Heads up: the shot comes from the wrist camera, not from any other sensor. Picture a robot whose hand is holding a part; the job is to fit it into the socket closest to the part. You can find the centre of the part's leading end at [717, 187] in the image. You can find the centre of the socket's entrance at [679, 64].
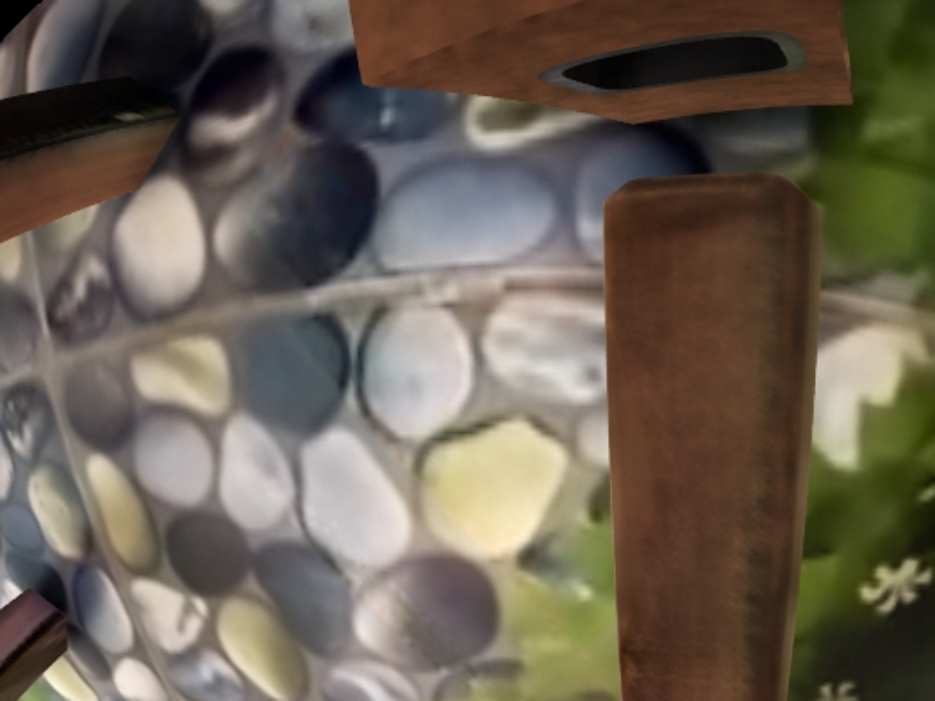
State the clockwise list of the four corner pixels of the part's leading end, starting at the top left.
[602, 179], [795, 170], [817, 202], [659, 203]
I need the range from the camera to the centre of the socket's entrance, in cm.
10.9 cm
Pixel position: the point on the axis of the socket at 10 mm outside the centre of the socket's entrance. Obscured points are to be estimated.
[687, 122]
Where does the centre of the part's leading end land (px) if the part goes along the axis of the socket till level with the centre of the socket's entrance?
[701, 60]
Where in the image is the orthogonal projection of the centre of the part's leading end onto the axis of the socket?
[696, 189]
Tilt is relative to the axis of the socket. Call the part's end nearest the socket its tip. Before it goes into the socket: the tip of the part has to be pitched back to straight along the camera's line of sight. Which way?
Toward the lens
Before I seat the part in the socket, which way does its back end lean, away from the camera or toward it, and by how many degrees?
Toward the camera, by 9 degrees.
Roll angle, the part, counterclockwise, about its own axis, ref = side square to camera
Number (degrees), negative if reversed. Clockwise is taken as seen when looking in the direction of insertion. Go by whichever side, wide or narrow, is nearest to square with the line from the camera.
+15
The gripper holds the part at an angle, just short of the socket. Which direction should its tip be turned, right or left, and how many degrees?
Left, 7 degrees
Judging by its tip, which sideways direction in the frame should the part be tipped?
Left
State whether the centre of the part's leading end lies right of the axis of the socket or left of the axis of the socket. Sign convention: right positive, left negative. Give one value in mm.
+3.2
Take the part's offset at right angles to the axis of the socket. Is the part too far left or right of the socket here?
right
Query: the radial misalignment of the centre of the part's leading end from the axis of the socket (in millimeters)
3.6 mm
